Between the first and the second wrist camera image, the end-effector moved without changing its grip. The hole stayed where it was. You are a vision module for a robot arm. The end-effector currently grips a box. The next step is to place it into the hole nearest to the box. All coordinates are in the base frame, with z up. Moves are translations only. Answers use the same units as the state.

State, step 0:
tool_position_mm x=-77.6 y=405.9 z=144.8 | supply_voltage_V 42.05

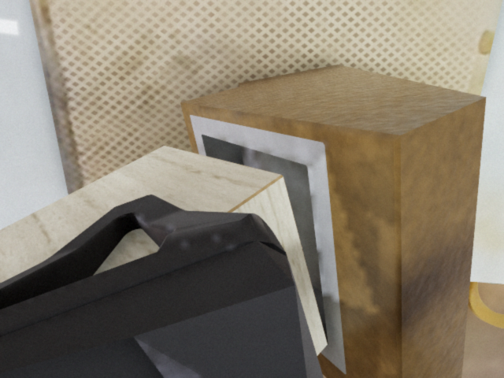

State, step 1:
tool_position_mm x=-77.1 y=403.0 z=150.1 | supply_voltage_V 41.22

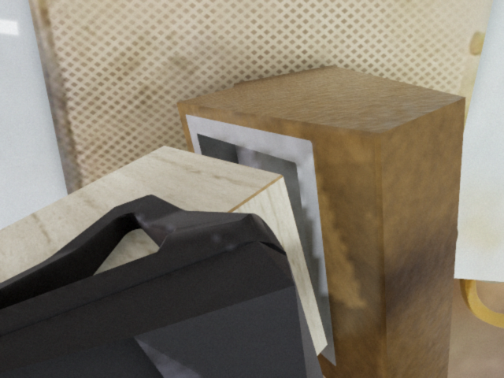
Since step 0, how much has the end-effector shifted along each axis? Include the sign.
x=0.5 y=-2.9 z=5.3
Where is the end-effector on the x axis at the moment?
-77.1
